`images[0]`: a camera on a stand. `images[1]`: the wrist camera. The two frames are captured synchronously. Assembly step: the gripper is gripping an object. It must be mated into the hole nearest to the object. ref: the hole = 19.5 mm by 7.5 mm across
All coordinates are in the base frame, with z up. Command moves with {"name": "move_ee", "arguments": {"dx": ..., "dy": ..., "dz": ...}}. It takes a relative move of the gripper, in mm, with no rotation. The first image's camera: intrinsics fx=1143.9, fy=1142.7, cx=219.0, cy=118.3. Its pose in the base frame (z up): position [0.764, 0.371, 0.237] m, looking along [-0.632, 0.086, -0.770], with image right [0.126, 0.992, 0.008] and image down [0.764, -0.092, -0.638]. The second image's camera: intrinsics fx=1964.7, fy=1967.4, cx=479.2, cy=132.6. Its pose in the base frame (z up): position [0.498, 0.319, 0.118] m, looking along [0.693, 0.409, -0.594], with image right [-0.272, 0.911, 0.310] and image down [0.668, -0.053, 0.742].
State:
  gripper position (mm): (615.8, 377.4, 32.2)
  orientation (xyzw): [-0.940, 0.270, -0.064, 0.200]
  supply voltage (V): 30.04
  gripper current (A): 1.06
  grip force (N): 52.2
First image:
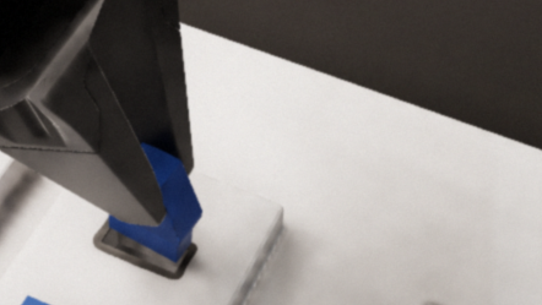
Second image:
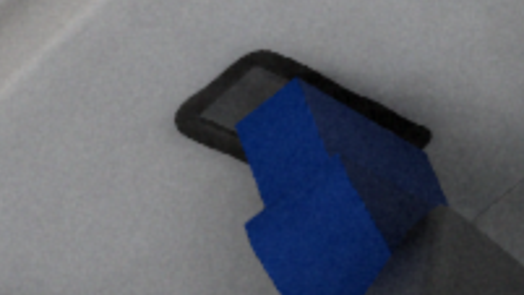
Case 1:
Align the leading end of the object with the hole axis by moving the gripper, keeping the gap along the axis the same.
{"name": "move_ee", "arguments": {"dx": 1.3, "dy": -1.4, "dz": 0.0}}

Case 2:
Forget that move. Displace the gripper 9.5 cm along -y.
{"name": "move_ee", "arguments": {"dx": 0.0, "dy": -95.0, "dz": 0.0}}
